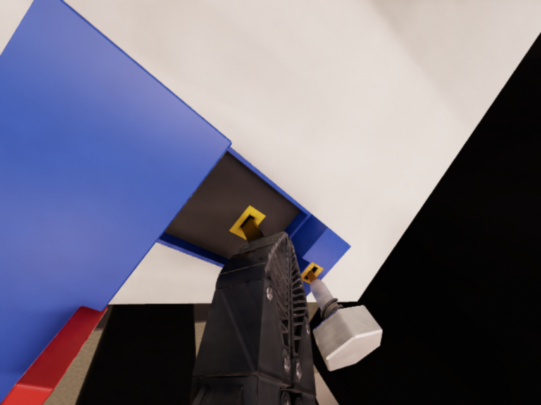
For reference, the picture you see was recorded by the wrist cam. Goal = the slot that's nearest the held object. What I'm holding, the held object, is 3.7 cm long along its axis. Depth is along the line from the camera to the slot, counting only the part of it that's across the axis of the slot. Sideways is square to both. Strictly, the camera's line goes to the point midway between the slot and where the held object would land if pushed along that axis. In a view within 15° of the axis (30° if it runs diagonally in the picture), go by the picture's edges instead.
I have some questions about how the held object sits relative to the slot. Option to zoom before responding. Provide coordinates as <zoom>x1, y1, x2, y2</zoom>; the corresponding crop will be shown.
<zoom>190, 170, 290, 270</zoom>
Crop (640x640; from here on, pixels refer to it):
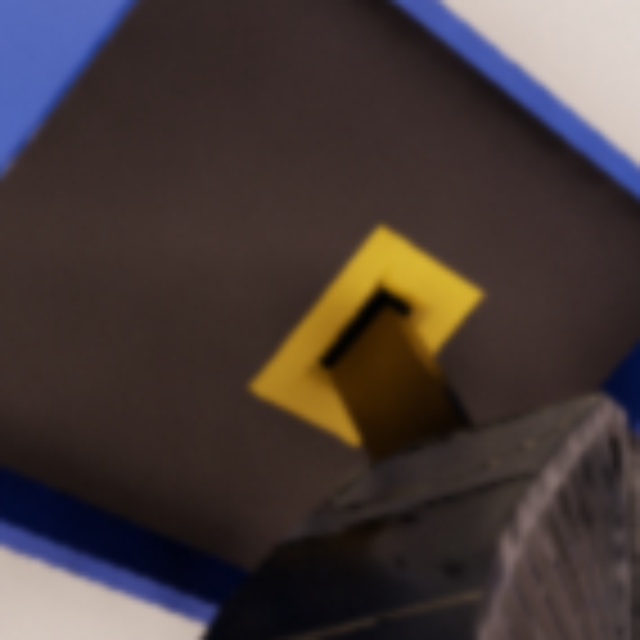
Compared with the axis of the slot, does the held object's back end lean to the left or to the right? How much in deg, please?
0°
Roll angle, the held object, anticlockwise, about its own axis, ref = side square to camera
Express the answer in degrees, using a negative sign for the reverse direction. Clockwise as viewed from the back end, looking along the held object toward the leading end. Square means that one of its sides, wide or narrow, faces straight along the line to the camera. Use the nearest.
24
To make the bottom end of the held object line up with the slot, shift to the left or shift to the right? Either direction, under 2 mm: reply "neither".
neither
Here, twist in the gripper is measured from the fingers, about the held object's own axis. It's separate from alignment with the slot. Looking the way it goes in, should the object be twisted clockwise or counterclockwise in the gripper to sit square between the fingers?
It should be twisted clockwise in the gripper.
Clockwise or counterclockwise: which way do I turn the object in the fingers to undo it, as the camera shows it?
clockwise
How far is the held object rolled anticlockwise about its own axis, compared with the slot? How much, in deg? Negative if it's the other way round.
-2
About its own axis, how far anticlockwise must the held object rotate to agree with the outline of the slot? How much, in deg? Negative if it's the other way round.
2
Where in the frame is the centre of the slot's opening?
[368, 340]
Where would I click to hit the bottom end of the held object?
[369, 347]
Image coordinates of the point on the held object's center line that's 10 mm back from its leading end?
[393, 390]
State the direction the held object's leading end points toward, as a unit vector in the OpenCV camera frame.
[-0.38, -0.41, 0.83]
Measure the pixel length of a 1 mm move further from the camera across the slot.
6.7
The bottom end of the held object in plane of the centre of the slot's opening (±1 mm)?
yes
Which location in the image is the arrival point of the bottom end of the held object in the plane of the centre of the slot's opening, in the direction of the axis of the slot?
[368, 344]
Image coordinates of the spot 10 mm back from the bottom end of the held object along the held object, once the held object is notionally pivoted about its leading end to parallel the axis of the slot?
[393, 390]
